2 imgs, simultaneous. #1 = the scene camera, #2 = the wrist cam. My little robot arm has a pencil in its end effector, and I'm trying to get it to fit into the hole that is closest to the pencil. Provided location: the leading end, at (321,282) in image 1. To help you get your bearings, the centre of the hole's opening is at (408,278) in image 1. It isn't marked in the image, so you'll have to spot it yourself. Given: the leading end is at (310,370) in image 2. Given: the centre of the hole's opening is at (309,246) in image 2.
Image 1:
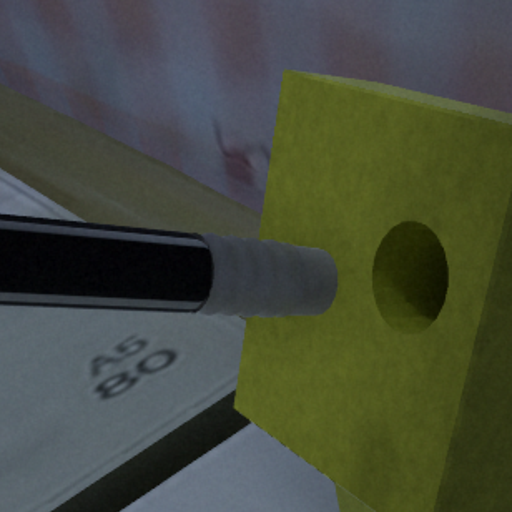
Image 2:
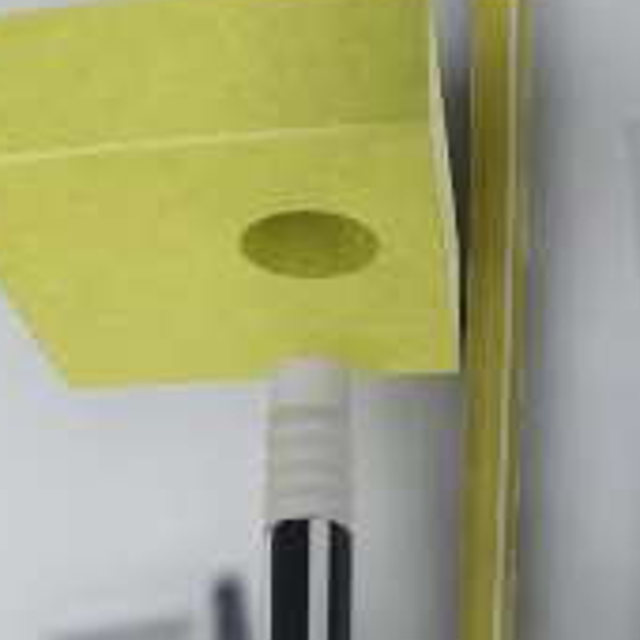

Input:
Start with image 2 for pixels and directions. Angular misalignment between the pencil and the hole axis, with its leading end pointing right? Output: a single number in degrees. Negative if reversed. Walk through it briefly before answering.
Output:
Leading end at (310,370)
20 mm back along its center line: (307,591)
If it were straight, that would be at (306,597)
The difference has a component of 1.2 px right
At about 12.68 px/mm, that's 1.2 / 12.68 = 0.1 mm
Its back end leans asin(0.1 / 20) = 0° that way
=> 0
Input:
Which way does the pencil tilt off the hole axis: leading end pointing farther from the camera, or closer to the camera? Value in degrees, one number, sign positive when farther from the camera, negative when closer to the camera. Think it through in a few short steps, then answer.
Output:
If it were straight, the pencil would be seen about 65° from end-on
It's seen about 61° from end-on
Its back end leans 65 - 61 = 4° closer to the camera, so its leading end points farther from the camera
=> 4
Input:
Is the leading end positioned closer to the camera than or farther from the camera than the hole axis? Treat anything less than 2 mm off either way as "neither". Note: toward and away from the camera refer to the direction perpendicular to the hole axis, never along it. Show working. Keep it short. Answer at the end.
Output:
Image 2: leading end at (310,370), hole at (309,246)
Image 1: leading end at (321,282), hole at (408,278)
Let g be the gap along the axis, d the offset away from image 2's camera, and s the offset to the right in image 2
s ≈ 0.3 mm
In image 2 it looks 10.5 mm out along the axis: 0.87 g + 0.5 d = 10.5
In image 1 it looks 0.3 mm across the axis (down is positive): 0.9 d + 0.43 s = 0.3
Solving: g = 12.0 mm, d = 0.2 mm
=> neither
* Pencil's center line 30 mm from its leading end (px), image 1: (35,262)
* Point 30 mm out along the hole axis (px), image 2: (302,573)
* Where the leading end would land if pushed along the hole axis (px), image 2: (313,247)
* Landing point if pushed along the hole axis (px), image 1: (409,281)
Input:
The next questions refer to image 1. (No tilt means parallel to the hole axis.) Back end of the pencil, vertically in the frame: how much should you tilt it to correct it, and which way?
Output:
4°, down
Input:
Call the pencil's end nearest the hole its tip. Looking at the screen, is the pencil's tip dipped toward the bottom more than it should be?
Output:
Yes
